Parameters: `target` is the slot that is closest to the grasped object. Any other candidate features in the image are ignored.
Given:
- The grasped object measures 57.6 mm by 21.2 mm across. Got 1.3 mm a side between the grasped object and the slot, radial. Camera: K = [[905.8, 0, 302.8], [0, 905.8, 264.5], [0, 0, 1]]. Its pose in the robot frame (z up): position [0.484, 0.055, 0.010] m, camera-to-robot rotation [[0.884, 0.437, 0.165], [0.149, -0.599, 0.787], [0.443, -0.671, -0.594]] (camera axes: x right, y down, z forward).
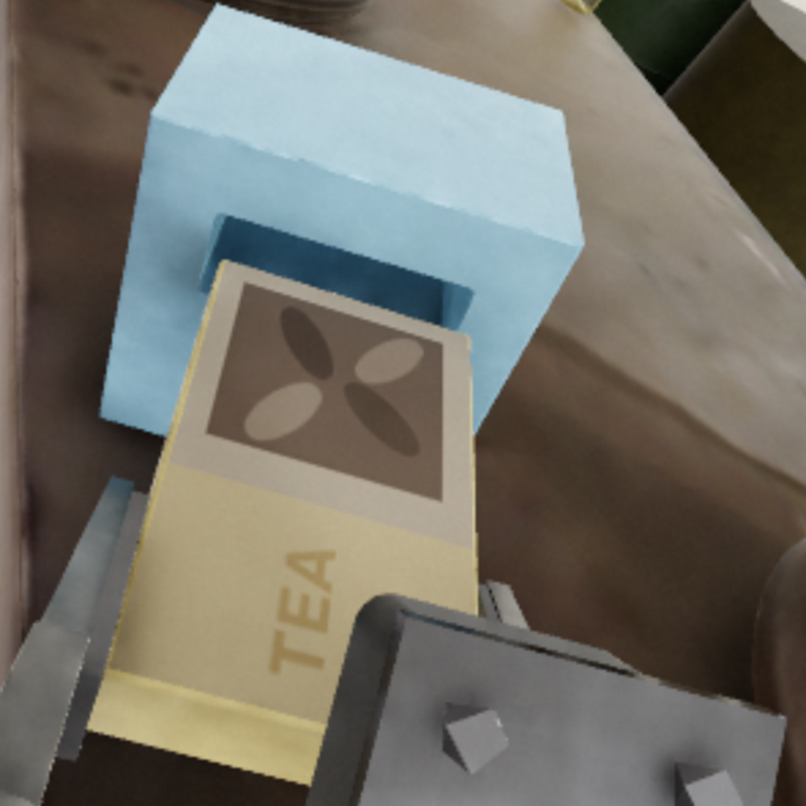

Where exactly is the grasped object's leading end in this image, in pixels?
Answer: (334, 327)
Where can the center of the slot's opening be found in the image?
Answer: (333, 290)
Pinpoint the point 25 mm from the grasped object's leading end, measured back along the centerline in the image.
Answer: (322, 413)
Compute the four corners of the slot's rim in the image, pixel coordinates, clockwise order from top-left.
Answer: (216, 211), (478, 290), (441, 363), (196, 290)
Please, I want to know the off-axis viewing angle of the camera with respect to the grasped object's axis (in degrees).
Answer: 44.6
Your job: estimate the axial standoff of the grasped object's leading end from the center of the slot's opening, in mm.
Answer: 7.7
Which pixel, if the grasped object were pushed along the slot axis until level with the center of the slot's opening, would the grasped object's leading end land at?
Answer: (338, 305)
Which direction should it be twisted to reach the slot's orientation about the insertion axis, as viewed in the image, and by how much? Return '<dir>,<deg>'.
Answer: counterclockwise,3.0
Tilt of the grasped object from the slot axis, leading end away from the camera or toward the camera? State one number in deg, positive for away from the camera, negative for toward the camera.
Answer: -3.1
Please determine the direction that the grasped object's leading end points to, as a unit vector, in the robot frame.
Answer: [-0.05, 1.00, 0.04]
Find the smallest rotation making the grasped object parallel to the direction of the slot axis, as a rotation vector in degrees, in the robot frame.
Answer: [-2, 0, -3]
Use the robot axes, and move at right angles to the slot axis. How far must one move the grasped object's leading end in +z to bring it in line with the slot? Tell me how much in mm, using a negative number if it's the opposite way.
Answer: 3.3
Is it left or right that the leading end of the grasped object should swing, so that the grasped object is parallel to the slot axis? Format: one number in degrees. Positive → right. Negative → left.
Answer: 2.0
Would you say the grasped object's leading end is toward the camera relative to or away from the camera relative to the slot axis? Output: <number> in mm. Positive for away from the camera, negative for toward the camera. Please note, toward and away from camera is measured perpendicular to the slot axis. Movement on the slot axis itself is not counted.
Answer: 4.1
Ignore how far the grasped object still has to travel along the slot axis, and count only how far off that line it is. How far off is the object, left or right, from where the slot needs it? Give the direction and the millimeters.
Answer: 1.8 mm right
